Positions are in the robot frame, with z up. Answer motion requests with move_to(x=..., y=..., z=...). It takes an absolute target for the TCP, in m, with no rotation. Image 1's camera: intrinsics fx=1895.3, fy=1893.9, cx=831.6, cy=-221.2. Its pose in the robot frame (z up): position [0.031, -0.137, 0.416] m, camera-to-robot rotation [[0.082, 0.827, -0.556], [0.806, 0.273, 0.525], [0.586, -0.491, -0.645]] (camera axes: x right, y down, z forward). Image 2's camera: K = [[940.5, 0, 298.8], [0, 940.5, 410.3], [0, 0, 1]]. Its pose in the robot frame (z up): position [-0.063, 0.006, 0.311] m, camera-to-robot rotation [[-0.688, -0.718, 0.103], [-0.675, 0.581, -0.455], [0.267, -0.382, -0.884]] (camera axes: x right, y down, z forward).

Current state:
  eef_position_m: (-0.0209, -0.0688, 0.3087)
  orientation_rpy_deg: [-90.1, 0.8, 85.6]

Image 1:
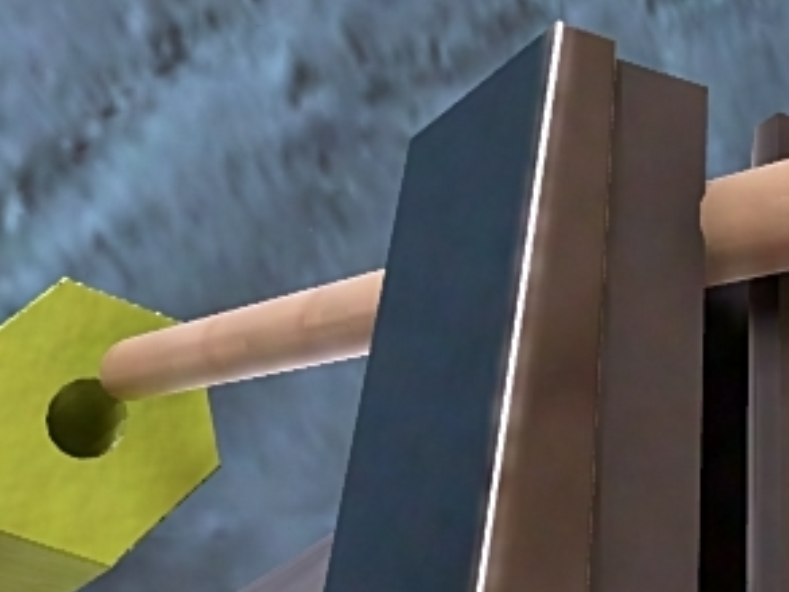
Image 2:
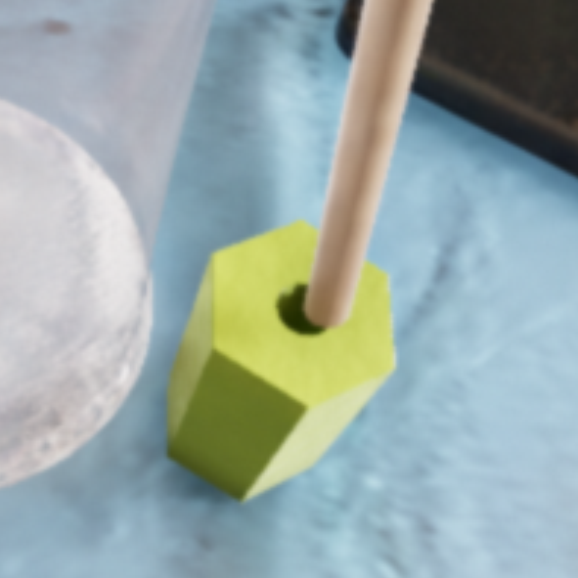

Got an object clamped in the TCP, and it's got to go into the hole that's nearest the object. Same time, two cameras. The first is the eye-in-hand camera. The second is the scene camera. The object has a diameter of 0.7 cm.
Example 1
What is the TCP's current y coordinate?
-0.0688 m

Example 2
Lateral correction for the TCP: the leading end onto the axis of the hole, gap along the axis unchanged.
move_to(x=-0.0171, y=-0.0707, z=0.3087)

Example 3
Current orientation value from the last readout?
[-90.1, 0.8, 85.6]

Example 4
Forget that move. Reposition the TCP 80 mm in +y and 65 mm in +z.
move_to(x=-0.0209, y=0.0112, z=0.3737)
